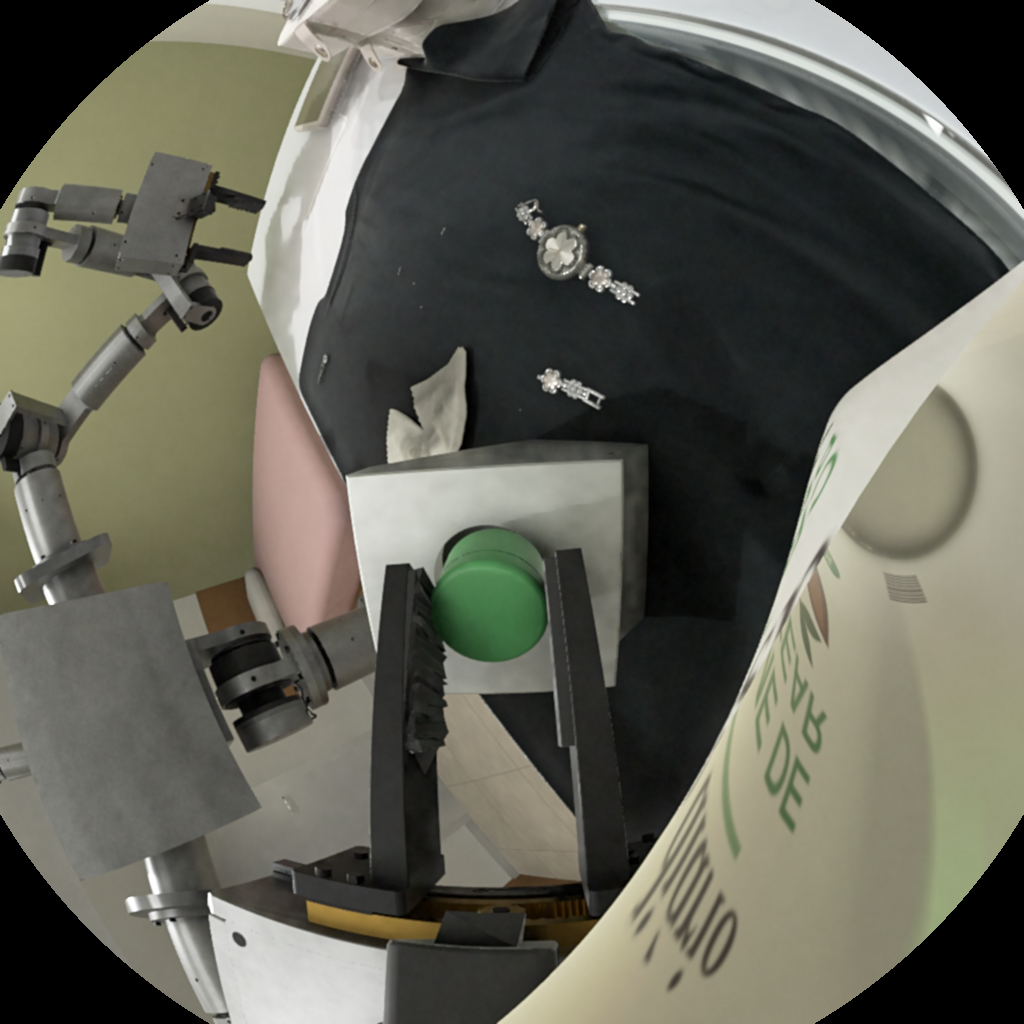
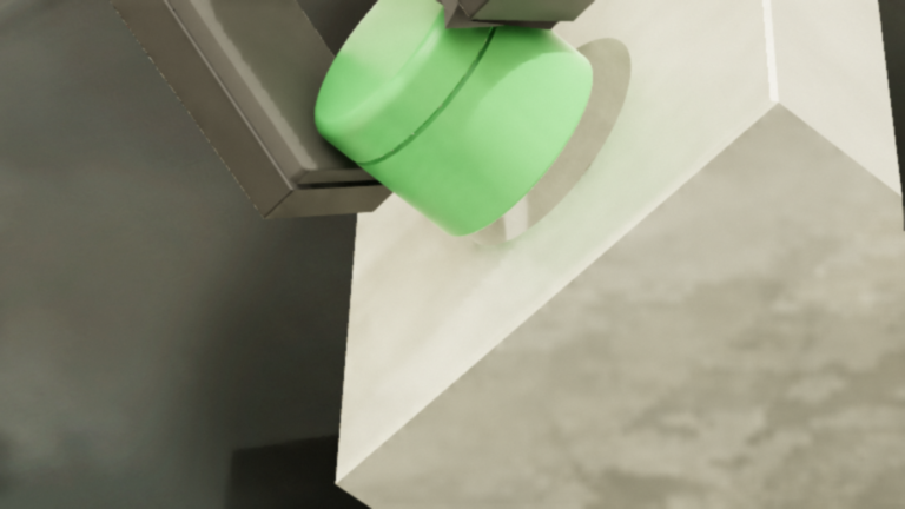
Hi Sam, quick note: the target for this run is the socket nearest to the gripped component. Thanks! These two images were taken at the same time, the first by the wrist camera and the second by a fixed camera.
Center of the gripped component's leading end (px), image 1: (494, 576)
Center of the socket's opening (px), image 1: (487, 577)
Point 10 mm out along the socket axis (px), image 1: (485, 589)
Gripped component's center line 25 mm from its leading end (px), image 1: (488, 616)
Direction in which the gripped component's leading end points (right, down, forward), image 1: [0.03, -0.28, 0.96]
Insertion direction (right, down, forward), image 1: [0.01, -0.23, 0.97]
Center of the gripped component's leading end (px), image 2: (517, 146)
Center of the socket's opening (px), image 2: (546, 140)
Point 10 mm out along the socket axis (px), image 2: (494, 102)
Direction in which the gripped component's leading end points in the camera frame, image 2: [0.74, 0.58, 0.35]
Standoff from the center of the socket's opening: 3.1 mm
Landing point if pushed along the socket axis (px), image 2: (533, 158)
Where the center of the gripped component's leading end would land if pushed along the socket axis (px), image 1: (495, 572)

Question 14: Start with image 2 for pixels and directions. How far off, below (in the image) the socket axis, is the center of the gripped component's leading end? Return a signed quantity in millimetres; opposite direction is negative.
3.2

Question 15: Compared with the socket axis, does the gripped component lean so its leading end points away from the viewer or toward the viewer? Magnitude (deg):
Toward, 2 deg

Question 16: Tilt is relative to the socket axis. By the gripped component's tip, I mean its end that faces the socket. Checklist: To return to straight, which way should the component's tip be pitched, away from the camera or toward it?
The tip should be pitched 2° away from the camera.

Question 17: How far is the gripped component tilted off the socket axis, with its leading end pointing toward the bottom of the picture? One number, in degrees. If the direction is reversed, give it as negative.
2

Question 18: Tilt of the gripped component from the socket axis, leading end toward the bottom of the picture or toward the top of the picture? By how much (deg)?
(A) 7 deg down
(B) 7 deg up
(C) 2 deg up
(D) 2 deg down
D

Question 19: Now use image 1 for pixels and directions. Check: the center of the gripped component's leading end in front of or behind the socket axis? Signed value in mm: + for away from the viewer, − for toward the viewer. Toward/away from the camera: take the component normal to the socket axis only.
-2.1

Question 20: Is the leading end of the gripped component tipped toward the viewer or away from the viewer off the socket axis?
Toward
